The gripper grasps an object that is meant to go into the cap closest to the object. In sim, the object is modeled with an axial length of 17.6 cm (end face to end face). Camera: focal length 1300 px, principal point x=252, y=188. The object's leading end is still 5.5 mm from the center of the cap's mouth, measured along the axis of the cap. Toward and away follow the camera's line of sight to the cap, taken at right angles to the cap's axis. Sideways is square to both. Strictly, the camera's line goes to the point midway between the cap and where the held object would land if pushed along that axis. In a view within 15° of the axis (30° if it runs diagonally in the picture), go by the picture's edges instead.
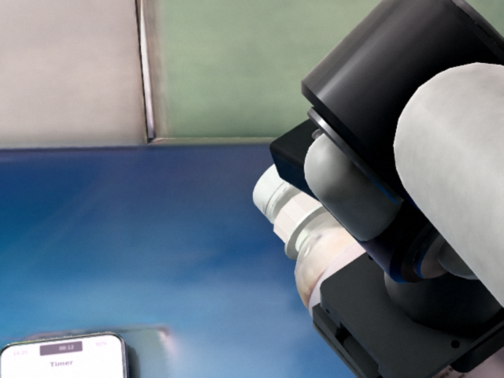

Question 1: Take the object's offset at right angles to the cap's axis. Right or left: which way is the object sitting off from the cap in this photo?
left
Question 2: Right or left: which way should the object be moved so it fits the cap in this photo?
right
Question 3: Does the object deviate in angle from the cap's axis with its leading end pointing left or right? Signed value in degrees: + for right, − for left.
-2
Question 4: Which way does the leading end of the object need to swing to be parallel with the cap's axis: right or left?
Right
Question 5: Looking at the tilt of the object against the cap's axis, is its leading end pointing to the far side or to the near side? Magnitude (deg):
Far side, 1°
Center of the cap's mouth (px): x=297, y=199
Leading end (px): x=297, y=212
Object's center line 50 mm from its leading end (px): x=356, y=272
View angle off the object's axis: 63°
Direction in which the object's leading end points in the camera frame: [-0.61, -0.63, 0.48]
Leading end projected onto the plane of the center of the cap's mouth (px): x=290, y=205
